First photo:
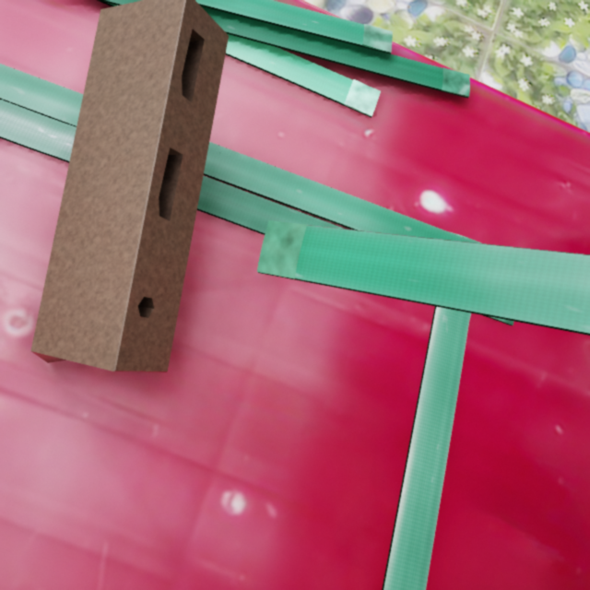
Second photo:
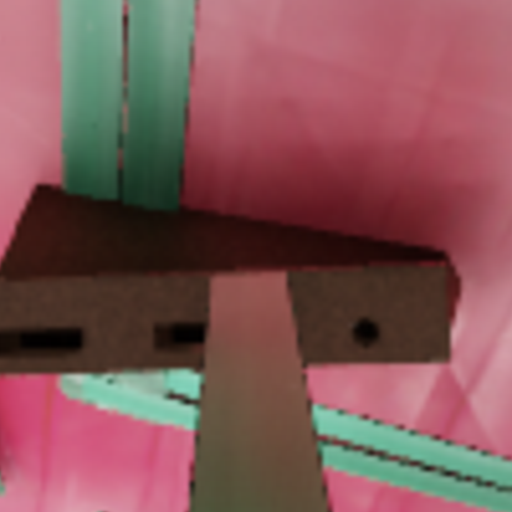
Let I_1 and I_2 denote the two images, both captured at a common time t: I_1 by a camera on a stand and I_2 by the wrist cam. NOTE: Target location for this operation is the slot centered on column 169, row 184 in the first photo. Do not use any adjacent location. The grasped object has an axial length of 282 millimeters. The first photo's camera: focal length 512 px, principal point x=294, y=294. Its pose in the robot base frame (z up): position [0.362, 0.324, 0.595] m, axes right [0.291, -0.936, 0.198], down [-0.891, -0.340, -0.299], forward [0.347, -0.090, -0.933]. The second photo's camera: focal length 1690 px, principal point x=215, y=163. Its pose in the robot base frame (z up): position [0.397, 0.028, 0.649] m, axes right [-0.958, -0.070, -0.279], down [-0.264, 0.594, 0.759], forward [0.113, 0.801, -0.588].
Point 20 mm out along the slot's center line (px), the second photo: x=189, y=342
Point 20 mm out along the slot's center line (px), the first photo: x=224, y=184
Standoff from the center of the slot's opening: 27.3 mm
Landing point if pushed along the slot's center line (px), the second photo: x=259, y=275
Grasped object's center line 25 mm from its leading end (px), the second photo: x=249, y=296
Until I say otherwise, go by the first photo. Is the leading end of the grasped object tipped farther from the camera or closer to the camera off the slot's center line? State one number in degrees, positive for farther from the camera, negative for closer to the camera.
9
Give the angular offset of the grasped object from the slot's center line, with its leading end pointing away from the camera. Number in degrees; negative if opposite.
9
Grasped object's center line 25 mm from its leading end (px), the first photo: x=334, y=256
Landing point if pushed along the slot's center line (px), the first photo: x=190, y=240
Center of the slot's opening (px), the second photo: x=200, y=338
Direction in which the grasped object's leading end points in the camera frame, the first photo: [-0.79, -0.17, 0.59]
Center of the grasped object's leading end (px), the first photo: x=263, y=246
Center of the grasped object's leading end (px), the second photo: x=249, y=276
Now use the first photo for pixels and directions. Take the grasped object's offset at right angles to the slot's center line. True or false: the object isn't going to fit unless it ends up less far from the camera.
True
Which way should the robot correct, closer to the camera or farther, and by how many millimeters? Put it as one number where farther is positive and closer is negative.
-9.7 mm
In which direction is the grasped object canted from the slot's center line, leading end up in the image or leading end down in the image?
Up
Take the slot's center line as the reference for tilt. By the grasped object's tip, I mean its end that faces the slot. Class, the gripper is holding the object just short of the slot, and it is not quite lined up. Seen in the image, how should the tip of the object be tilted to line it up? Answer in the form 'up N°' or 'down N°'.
down 3°
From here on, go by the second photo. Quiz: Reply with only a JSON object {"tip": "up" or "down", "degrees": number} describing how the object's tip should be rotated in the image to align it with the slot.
{"tip": "down", "degrees": 8}
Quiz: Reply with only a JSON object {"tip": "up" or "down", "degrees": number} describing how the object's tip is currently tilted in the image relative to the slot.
{"tip": "up", "degrees": 8}
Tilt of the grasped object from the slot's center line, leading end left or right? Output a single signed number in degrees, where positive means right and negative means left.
-5
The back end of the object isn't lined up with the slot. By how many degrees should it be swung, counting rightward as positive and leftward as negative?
-5°
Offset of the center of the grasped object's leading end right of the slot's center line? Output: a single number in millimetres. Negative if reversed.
13.4
